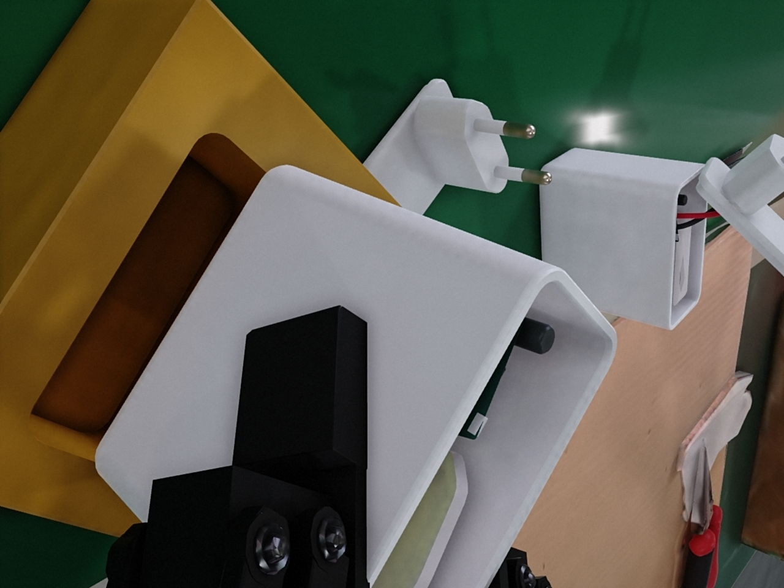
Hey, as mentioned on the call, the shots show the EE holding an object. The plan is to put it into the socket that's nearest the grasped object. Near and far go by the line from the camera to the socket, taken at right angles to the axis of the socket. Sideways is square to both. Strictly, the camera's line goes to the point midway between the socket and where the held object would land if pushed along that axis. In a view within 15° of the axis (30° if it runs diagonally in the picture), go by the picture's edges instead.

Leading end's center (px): x=240, y=338
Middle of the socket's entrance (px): x=185, y=310
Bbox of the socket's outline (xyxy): [16, 120, 314, 485]
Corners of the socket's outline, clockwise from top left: x=208, y=120, x=314, y=216, x=163, y=485, x=16, y=434
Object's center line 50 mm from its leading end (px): x=450, y=478
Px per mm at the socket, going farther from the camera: 4.3
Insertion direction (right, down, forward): [-0.74, -0.23, 0.63]
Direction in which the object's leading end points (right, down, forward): [-0.69, -0.34, 0.64]
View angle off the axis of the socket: 37.1°
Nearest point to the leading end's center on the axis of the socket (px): x=240, y=334
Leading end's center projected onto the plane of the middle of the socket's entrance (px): x=186, y=314
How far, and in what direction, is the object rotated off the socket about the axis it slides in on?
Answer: 3.7 degrees counterclockwise
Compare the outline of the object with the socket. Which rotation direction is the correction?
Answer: Clockwise
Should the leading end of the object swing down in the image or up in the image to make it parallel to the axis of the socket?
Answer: Down
